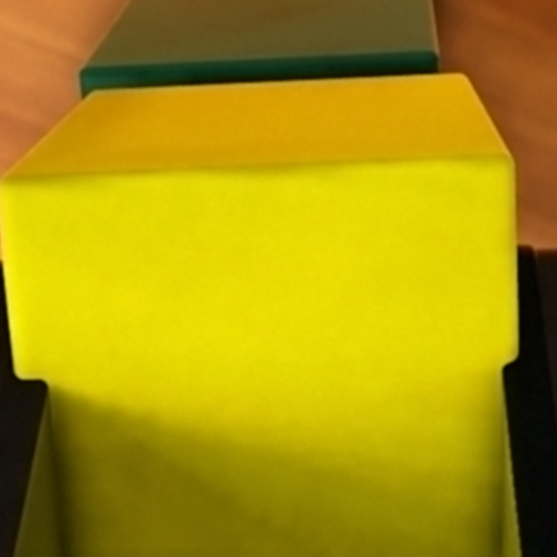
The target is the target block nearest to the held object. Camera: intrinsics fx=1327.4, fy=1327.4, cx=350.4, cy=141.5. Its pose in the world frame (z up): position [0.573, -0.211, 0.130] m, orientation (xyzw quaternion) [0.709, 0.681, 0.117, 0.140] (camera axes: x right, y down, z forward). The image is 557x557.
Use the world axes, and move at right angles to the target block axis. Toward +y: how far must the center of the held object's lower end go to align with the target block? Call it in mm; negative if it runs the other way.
-1.9
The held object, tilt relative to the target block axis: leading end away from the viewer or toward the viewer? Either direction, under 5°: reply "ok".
away
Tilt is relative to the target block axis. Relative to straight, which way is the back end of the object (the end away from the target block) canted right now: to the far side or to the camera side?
Camera side
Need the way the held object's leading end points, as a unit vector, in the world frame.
[0.15, -0.04, -0.99]
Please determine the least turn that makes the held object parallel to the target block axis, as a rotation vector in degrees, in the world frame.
[2, 9, 0]
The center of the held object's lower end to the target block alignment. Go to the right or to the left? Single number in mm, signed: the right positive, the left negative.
-1.9
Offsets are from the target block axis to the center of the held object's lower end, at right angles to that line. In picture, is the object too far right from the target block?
Yes
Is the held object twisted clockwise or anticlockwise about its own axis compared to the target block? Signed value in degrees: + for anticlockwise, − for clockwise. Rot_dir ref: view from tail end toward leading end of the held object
0
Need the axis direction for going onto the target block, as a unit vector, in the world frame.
[0.00, 0.00, -1.00]
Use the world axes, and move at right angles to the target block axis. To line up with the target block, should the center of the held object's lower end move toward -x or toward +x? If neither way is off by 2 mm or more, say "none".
none
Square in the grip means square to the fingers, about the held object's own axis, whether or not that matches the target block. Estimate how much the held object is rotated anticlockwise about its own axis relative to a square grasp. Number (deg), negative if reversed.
1
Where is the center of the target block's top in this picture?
(270, 228)
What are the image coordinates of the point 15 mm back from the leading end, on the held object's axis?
(280, 327)
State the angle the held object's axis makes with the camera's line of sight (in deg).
17
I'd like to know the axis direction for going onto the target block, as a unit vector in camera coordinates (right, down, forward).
[0.03, -0.36, 0.93]
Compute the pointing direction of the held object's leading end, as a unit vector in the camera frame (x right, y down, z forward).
[-0.01, -0.21, 0.98]
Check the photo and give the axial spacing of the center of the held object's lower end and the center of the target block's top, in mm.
6.0
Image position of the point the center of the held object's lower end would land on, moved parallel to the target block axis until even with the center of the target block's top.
(293, 230)
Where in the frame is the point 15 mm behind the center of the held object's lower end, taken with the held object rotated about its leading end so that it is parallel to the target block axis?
(273, 358)
